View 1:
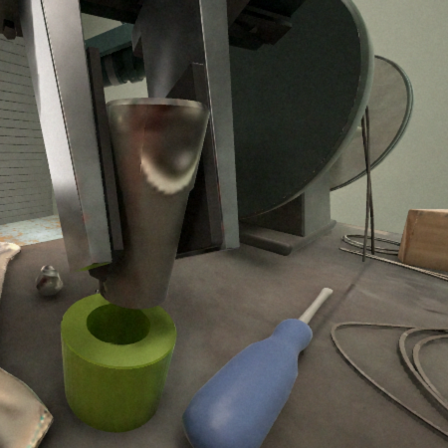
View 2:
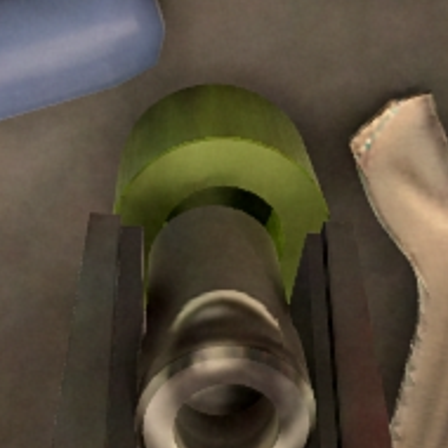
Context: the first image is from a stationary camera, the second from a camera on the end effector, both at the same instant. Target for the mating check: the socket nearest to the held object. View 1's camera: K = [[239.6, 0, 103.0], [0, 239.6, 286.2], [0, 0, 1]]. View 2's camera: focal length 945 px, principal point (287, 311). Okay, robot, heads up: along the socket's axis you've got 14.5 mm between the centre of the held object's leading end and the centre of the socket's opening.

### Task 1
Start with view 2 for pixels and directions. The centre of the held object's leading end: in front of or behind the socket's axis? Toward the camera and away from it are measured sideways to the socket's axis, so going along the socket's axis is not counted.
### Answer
In front

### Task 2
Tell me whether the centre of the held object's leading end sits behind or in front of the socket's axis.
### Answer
In front

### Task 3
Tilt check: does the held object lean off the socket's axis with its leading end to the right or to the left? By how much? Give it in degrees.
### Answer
0 degrees

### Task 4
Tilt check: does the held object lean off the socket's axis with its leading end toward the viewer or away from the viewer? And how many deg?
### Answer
1 degree away

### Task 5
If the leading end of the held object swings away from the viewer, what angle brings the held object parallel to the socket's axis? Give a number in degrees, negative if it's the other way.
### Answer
-1
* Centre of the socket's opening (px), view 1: (118, 321)
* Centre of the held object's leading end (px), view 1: (132, 288)
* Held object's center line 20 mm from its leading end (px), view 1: (140, 222)
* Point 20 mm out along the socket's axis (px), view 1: (122, 268)
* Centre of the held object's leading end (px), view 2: (213, 265)
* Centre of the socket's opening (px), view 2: (222, 243)
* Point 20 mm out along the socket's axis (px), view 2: (228, 298)
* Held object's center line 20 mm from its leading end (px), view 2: (219, 327)
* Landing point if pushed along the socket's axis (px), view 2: (210, 227)
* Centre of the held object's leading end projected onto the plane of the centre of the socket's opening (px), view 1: (128, 326)
